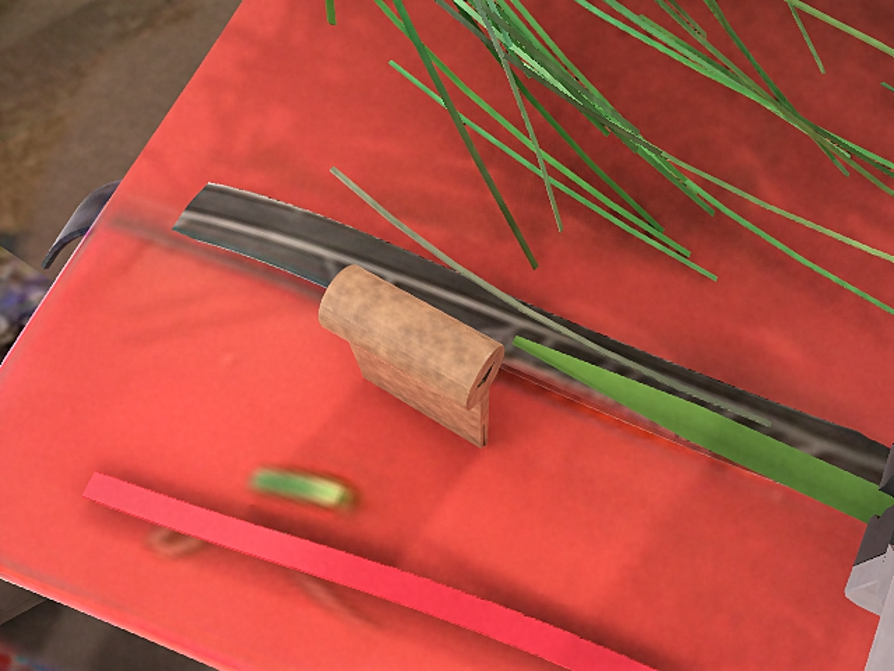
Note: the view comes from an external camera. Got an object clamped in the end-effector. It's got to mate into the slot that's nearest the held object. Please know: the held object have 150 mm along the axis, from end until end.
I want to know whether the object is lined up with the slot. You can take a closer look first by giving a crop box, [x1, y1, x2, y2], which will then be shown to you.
[450, 230, 660, 440]
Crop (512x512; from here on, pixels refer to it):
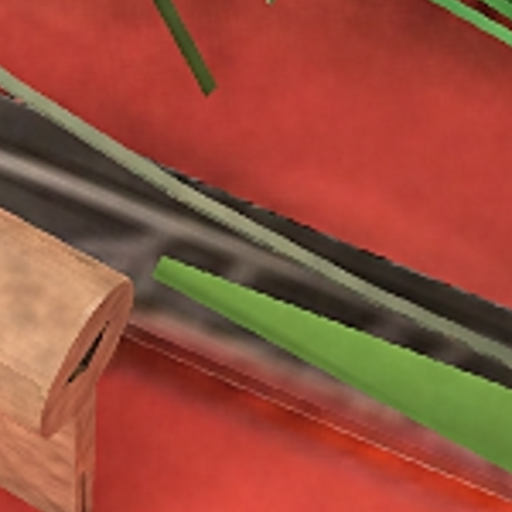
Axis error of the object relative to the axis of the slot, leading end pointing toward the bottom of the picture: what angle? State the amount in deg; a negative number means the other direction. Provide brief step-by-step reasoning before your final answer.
Leading end at [156, 267]
30 mm back along its center line: [497, 422]
If it were straight, that would be at [485, 444]
The difference has a component of 25.6 px toward the top of the picture
At about 12.68 px/mm, that's 25.6 / 12.68 = 2.0 mm
Its back end leans asin(2.0 / 30) = 4° that way, so its leading end points toward the bottom of the picture
Answer: 4
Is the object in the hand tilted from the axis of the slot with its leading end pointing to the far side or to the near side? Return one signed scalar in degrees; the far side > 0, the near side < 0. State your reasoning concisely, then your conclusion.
If it were straight, the object would be seen about 78° from end-on
It's seen about 79° from end-on
Its back end leans 79 - 78 = 1° to the far side, so its leading end points to the near side
Answer: -1
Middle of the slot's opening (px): [87, 360]
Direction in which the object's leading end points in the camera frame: [-0.87, -0.41, 0.27]
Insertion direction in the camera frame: [-0.84, -0.46, 0.29]
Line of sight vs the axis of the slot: 77°
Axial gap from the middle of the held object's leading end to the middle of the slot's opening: 1.0 mm
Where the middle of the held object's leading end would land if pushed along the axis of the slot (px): [146, 262]
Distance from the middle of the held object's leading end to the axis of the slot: 9.6 mm
